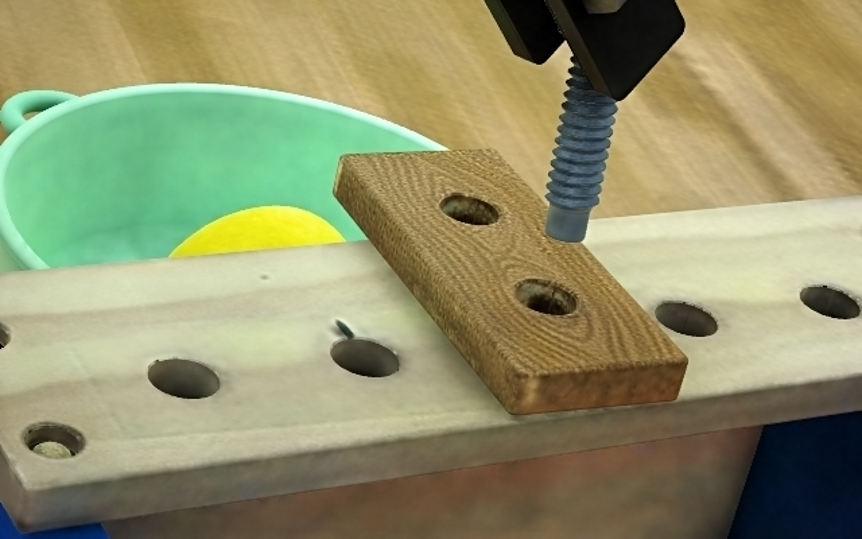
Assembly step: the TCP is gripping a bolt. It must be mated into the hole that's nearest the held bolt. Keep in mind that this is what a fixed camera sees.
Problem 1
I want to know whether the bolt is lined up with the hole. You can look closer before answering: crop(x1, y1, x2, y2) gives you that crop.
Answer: crop(430, 0, 790, 360)
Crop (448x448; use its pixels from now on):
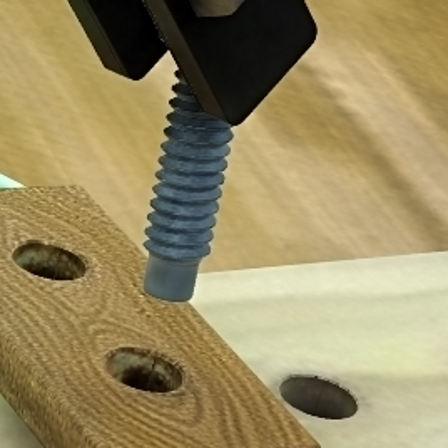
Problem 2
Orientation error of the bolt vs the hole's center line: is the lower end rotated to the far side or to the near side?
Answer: near side
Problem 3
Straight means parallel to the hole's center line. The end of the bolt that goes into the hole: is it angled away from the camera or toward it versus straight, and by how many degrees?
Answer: Toward the camera, 10°
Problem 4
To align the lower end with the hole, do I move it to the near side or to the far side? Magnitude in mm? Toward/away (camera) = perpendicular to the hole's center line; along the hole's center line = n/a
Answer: far side, 1.7 mm
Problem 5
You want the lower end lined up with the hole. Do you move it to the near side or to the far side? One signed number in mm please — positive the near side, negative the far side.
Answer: -1.7
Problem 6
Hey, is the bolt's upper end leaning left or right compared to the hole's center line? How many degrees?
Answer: left, 4°
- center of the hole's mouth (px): [144, 369]
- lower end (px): [167, 294]
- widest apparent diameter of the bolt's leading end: 51 px
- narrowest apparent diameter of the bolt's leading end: 16 px
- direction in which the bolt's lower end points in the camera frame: [-0.17, 0.93, 0.33]
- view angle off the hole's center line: 61°
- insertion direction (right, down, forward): [-0.21, 0.85, 0.48]
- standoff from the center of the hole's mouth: 15.5 mm
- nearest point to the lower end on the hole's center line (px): [166, 289]
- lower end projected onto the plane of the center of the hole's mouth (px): [145, 374]
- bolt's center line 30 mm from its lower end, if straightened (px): [210, 131]
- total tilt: 10°
